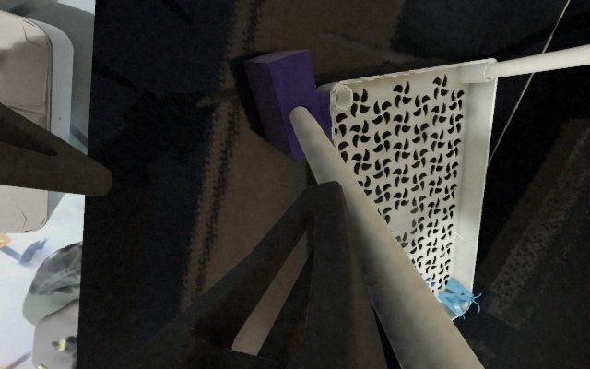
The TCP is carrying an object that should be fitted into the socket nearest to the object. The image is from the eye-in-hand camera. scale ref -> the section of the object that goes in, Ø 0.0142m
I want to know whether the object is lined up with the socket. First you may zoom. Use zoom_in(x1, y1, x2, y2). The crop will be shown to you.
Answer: zoom_in(260, 60, 370, 170)
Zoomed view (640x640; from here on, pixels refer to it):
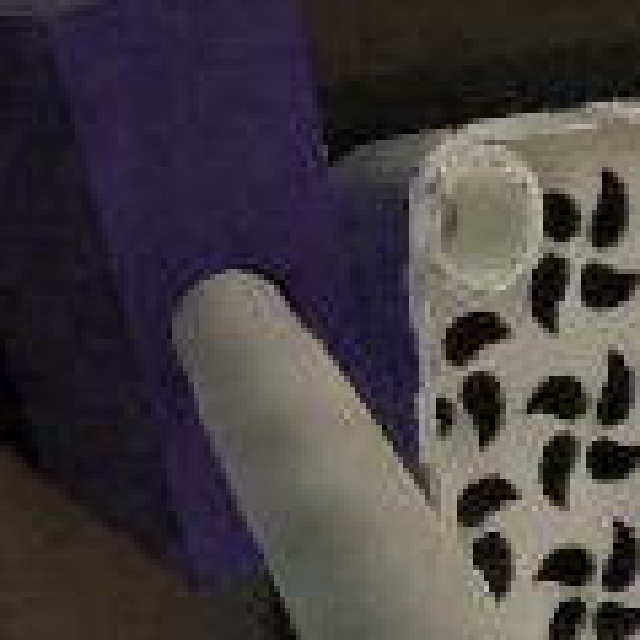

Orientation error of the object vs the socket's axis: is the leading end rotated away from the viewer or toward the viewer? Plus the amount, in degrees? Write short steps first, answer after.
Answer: Leading end at (229, 325)
50 mm back along its center line: (350, 543)
If it were straight, that would be at (488, 432)
The difference has a component of 67.9 px toward the viewer
At about 9.7 px/mm, that's 67.9 / 9.7 = 7.0 mm
Its back end leans asin(7.0 / 50) = 8° that way, so its leading end points away from the viewer
Answer: 8° away

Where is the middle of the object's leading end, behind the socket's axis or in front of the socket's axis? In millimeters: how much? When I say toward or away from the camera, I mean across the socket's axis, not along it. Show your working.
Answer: Leading end at (229, 325), socket at (240, 332)
Gap along the axis ≈ 12.2 mm
Pushed straight in, it lands at (183, 306)
Its miss has a component of 62.9 px toward the viewer
Scale that way ≈ 7.68 px/mm
Offset = 62.9 / 7.68 = 8.2 mm
Answer: 8.2 mm in front

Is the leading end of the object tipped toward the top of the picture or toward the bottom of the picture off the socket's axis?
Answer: up

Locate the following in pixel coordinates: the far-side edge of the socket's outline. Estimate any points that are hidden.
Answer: (293, 354)

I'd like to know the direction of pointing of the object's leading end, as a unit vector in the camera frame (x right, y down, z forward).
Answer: [-0.19, -0.56, 0.80]

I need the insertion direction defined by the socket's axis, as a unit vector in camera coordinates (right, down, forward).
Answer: [-0.42, -0.38, 0.82]

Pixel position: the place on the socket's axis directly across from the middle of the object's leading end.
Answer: (288, 352)
